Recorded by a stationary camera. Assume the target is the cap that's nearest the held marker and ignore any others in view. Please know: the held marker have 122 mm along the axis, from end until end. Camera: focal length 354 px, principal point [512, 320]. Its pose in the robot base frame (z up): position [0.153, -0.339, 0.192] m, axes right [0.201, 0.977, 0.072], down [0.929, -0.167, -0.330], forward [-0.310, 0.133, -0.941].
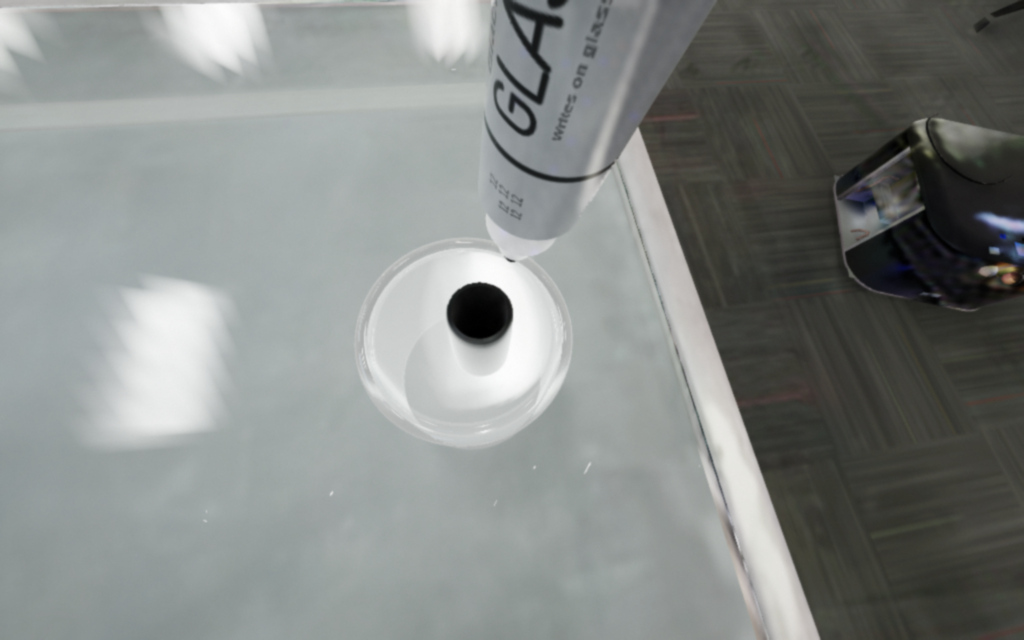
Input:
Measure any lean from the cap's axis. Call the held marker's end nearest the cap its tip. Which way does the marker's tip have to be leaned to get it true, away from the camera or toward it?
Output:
Toward
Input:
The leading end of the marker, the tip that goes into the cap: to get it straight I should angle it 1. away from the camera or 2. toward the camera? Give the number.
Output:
2
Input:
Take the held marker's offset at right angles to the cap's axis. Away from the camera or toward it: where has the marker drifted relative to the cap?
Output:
Away from it
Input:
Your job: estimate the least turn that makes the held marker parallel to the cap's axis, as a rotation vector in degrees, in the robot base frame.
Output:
[3, -6, 0]
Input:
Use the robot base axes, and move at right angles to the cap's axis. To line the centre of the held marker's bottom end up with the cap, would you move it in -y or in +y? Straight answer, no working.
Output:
-y
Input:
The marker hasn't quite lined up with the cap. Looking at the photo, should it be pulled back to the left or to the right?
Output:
It should be pulled back to the left.
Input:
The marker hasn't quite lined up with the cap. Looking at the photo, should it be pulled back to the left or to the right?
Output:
It should be pulled back to the left.
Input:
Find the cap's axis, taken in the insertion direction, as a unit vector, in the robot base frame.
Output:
[0.00, 0.00, -1.00]
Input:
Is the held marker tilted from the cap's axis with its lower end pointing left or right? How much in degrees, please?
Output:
Left, 4°
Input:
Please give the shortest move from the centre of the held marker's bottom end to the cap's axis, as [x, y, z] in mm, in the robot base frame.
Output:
[5.2, -7.6, 0.0]
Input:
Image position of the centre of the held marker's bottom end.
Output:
[510, 258]
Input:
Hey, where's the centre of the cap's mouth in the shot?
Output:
[479, 311]
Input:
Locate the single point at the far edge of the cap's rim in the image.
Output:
[481, 285]
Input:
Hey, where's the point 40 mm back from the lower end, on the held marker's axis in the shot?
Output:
[564, 95]
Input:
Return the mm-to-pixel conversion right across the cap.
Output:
4.2
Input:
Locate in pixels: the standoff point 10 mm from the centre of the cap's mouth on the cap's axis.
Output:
[479, 294]
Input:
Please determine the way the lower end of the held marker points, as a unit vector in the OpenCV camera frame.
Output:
[-0.14, 0.24, 0.96]
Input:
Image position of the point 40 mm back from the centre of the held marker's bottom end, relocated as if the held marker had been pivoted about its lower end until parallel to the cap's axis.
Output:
[537, 64]
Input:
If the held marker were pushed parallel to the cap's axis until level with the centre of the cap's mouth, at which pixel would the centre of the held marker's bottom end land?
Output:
[506, 287]
